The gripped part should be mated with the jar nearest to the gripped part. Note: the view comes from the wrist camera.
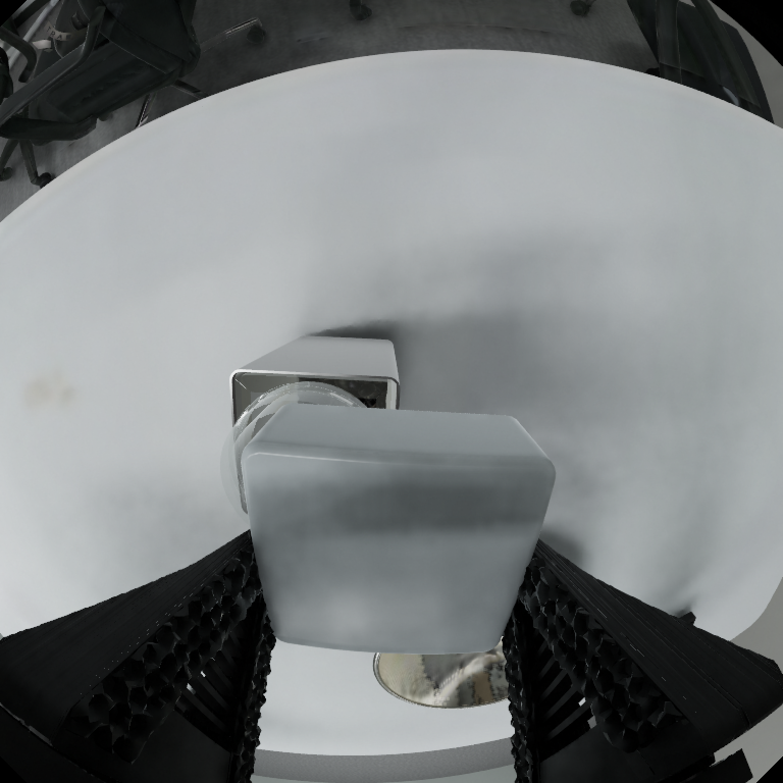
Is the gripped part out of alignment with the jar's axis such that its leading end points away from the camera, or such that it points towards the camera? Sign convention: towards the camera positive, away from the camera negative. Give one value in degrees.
1
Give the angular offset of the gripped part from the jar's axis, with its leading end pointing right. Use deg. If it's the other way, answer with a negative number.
1
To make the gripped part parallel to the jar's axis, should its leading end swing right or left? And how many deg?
1° left
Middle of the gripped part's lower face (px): (393, 515)
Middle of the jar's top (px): (299, 483)
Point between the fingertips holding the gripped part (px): (391, 539)
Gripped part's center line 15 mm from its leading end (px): (392, 552)
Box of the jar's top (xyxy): [220, 402, 384, 548]
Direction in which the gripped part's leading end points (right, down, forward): [0.01, -0.28, 0.96]
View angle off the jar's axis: 32°
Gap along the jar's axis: 14.3 mm
